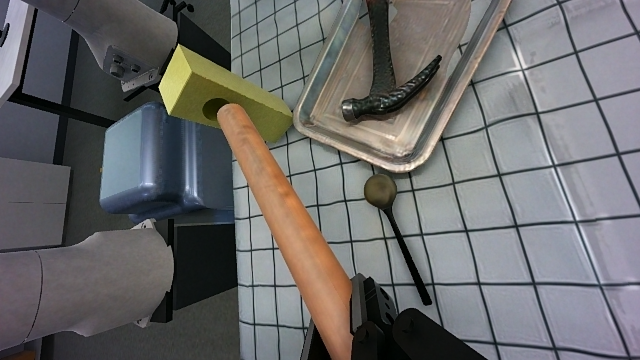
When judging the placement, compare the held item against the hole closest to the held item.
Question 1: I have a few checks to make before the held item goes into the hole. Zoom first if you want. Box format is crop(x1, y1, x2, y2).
crop(160, 60, 300, 200)
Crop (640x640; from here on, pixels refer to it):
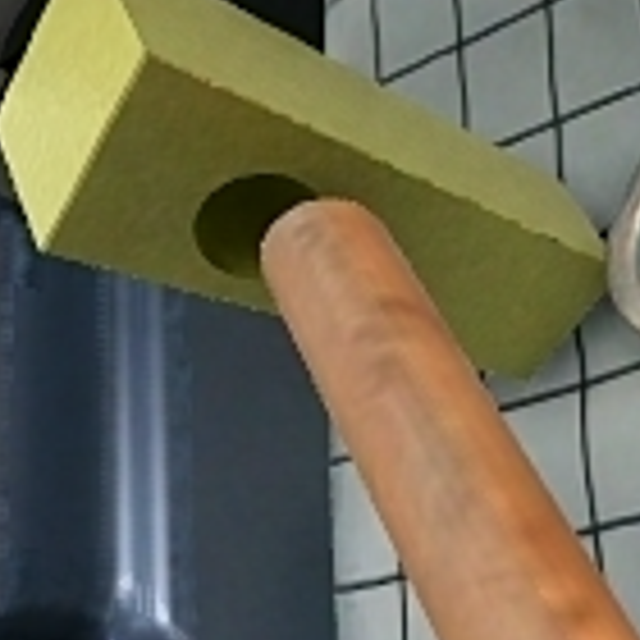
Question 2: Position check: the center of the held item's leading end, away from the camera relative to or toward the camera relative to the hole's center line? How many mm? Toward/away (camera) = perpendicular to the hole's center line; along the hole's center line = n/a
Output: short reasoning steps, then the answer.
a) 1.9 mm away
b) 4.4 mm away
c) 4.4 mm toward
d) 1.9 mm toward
Leading end at [327, 255], hole at [264, 229]
Gap along the axis ≈ 19.0 mm
Pushed straight in, it lands at [297, 198]
Its miss has a component of 16.7 px toward the camera
Scale that way ≈ 3.77 px/mm
Offset = 16.7 / 3.77 = 4.4 mm
Final answer: c
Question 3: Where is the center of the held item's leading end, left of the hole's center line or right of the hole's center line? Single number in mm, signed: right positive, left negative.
9.5
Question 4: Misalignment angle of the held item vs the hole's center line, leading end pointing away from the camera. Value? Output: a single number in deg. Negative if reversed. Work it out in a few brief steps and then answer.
Leading end at [327, 255]
50 mm back along its center line: [405, 396]
If it were straight, that would be at [417, 423]
The difference has a component of 26.4 px toward the camera
At about 3.26 px/mm, that's 26.4 / 3.26 = 8.1 mm
Its rear end leans asin(8.1 / 50) = 9° that way, so its leading end points away from the camera
Final answer: 9
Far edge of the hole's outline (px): [288, 273]
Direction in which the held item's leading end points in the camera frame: [-0.51, -0.69, 0.51]
